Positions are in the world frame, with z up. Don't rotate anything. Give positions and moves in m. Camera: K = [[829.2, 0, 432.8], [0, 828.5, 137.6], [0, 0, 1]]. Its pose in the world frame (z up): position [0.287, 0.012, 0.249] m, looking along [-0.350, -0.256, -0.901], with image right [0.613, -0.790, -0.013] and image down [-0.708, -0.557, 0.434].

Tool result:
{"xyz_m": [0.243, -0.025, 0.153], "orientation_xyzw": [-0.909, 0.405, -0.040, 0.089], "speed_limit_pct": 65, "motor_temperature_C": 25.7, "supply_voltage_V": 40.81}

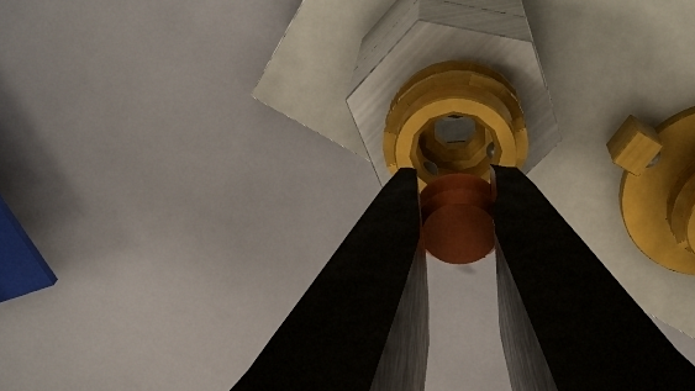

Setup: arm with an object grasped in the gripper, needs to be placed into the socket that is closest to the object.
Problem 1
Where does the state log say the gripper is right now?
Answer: [0.243, -0.025, 0.153]
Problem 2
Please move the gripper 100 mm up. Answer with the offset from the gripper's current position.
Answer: [0.000, 0.000, 0.100]
